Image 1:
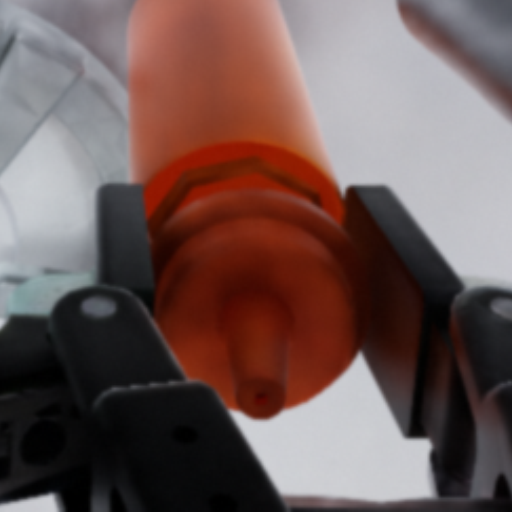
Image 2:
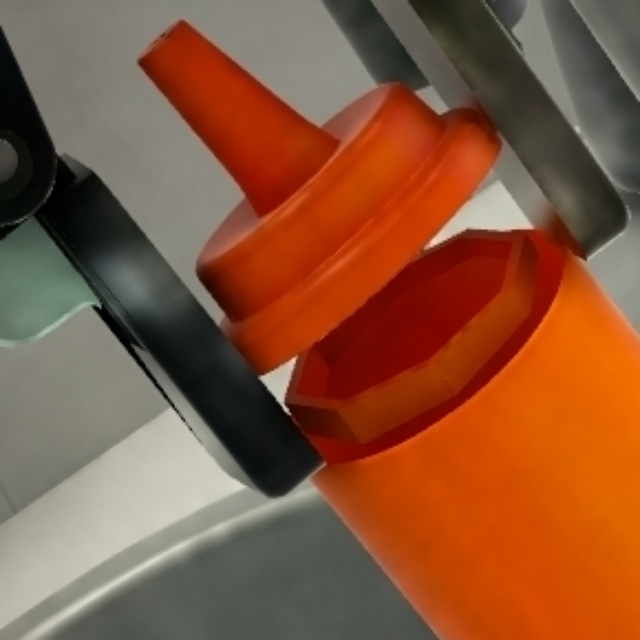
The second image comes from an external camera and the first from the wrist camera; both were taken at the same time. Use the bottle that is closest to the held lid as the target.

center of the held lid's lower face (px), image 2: (375, 262)
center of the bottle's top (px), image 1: (239, 245)
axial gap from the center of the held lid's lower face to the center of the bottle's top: 7.9 mm
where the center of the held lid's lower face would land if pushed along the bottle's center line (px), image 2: (418, 323)
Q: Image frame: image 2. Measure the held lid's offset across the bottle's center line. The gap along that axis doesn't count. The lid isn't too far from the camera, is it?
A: No, it isn't.
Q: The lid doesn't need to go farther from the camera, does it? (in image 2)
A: Yes, it does.
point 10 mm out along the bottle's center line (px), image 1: (250, 282)
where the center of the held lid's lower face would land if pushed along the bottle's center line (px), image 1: (241, 264)
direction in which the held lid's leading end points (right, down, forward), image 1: [0.10, -0.23, 0.97]
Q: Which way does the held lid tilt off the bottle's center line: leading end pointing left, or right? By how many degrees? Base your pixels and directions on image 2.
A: right, 6 deg
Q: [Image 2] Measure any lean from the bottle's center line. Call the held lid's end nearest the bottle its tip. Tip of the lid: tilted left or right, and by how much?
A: Right by 6°
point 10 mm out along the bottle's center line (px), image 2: (348, 241)
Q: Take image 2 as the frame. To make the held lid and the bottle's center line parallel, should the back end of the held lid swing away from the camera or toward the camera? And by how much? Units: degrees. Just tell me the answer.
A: toward, 11 deg
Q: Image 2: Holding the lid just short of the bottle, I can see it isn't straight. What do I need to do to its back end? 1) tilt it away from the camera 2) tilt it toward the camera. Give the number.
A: 2
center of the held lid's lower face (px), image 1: (250, 293)
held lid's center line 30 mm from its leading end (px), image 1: (274, 393)
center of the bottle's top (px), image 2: (403, 318)
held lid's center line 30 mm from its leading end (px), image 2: (176, 34)
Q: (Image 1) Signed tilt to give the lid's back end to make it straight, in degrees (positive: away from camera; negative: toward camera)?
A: +13°
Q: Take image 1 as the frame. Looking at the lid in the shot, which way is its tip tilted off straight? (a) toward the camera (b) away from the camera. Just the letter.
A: b
